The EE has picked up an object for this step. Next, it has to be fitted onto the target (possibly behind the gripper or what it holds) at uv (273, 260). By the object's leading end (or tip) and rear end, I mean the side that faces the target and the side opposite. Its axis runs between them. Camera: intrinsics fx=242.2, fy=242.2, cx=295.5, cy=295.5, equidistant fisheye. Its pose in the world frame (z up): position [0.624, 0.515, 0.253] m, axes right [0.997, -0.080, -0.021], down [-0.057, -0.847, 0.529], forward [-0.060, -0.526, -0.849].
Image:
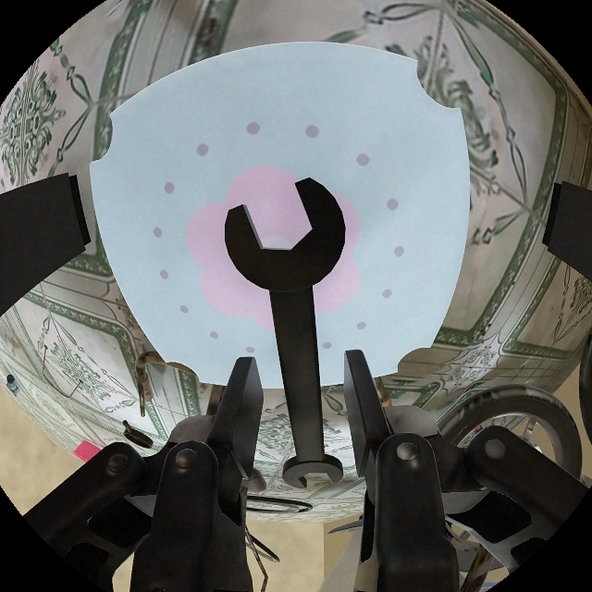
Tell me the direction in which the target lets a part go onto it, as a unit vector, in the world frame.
[0.00, 0.00, -1.00]
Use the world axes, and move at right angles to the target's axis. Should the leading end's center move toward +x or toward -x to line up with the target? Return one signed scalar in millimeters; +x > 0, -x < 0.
-12.7
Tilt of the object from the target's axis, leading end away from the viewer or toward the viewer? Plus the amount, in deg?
away, 15°
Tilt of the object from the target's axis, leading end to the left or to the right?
right
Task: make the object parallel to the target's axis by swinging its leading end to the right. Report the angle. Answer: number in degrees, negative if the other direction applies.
-2
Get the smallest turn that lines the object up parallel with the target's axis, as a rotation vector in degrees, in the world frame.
[15, -1, 0]
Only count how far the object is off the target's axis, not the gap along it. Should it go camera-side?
Yes.
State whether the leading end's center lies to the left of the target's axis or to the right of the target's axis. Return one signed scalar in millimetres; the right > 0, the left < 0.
17.5
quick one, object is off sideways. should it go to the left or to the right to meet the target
to the left
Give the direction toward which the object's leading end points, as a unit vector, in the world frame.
[-0.01, -0.26, -0.97]
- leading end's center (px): (305, 387)
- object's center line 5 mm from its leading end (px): (305, 395)
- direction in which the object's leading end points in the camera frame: [0.03, -0.29, 0.96]
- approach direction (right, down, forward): [0.02, -0.53, 0.85]
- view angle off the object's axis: 39°
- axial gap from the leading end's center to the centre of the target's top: 49.4 mm
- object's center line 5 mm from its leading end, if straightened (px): (305, 398)
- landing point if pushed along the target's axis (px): (304, 310)
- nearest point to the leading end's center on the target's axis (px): (256, 328)
